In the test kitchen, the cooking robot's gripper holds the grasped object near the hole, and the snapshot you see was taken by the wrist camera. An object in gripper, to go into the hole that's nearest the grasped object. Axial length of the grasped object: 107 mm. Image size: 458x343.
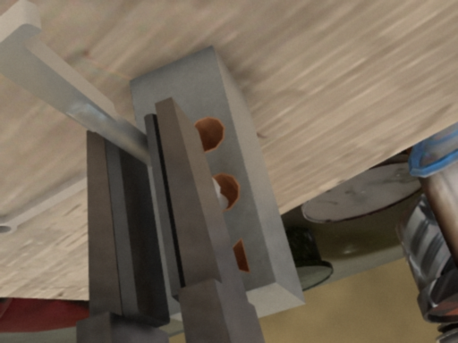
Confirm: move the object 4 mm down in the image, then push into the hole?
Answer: Not yet. That move goes the wrong way. Swing the object's rear end 3° left and 6° up in the image, pivoting on its leading end. Move the object 4 mm up in the image. Then guide it straight in.
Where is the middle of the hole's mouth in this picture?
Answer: (220, 192)
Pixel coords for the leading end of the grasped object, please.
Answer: (221, 203)
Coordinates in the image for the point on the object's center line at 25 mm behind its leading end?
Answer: (194, 184)
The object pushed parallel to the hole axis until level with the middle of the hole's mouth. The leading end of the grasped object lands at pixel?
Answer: (222, 204)
